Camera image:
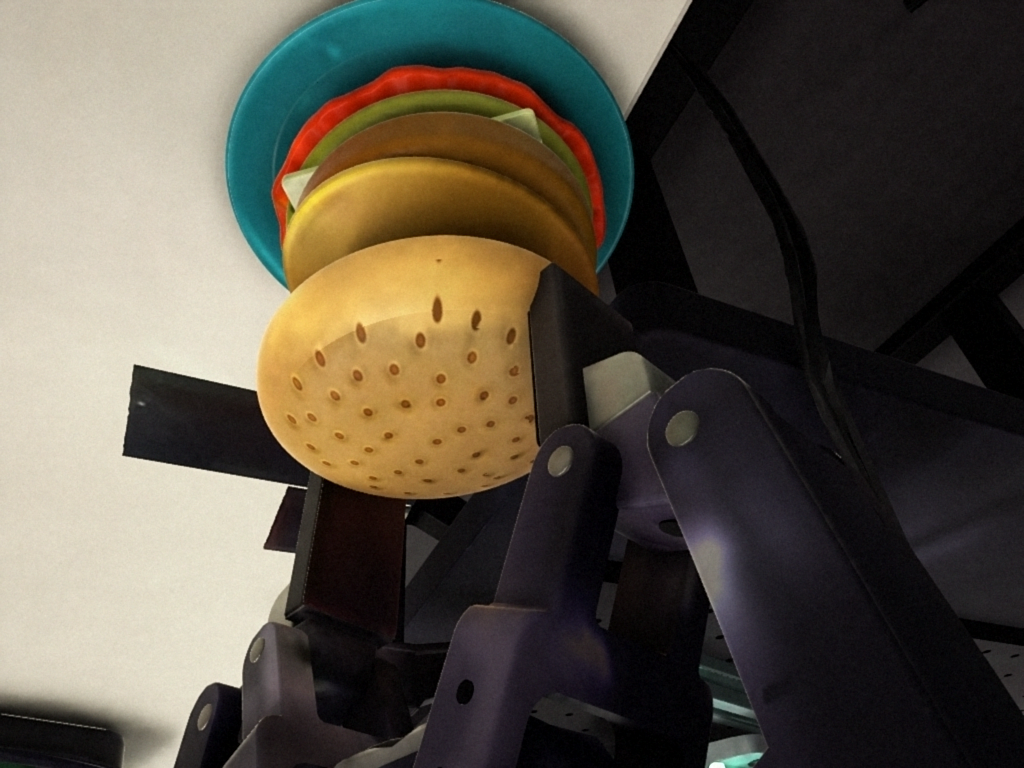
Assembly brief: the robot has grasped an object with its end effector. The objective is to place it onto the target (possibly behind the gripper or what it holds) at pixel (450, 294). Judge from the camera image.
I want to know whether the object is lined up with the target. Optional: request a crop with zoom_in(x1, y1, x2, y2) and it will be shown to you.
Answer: zoom_in(190, 30, 740, 580)
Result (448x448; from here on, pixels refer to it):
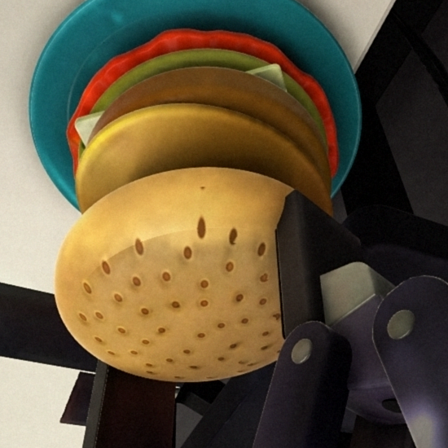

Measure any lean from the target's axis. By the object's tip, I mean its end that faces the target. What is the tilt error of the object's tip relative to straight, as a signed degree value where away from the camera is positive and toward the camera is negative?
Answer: -3°

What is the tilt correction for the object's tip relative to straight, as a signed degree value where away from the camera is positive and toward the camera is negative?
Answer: +3°

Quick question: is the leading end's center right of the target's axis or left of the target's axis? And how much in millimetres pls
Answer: 3.3 mm left

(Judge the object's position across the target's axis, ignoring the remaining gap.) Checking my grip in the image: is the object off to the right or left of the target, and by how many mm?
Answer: Left, 3.3 mm

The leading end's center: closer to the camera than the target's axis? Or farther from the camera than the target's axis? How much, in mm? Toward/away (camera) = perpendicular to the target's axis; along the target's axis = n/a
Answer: 3.3 mm farther

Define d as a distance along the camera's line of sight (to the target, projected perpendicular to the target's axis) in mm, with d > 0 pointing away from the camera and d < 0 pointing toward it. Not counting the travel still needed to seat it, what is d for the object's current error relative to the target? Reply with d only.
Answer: 3.3

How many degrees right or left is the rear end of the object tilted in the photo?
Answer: 4° right.

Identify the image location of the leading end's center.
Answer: (199, 269)

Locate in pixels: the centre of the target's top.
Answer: (211, 215)

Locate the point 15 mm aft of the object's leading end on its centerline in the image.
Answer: (205, 317)

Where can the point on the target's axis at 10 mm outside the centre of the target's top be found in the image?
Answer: (212, 241)

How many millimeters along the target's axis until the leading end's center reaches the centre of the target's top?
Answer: 16.5 mm

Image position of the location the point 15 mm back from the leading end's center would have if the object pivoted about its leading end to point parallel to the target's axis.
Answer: (200, 315)

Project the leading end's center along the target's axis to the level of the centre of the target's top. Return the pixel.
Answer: (199, 225)
